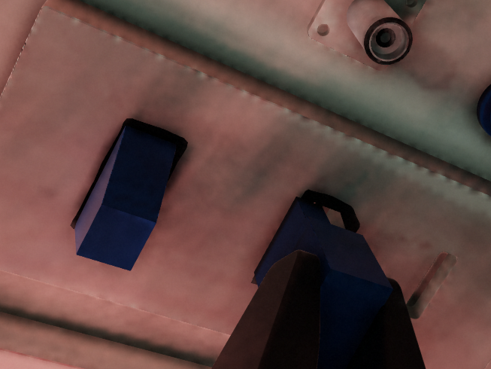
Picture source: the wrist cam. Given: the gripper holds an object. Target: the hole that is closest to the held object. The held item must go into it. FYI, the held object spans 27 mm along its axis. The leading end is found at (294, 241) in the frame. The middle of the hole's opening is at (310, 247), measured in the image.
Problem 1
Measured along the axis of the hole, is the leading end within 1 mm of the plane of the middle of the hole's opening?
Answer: yes
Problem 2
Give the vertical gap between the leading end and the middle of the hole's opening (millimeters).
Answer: 1.0
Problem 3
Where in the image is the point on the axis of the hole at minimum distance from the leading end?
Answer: (311, 250)
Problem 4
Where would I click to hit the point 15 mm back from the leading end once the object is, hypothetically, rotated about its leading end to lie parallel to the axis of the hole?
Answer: (306, 292)
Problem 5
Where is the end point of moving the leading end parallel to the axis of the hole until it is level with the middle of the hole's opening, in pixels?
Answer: (294, 238)
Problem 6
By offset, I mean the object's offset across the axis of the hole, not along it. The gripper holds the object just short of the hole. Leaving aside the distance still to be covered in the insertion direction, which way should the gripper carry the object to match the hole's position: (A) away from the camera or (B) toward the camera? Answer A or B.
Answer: A
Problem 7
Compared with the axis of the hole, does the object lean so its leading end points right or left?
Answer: left
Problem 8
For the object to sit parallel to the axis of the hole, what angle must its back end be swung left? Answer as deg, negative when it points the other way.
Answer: 5
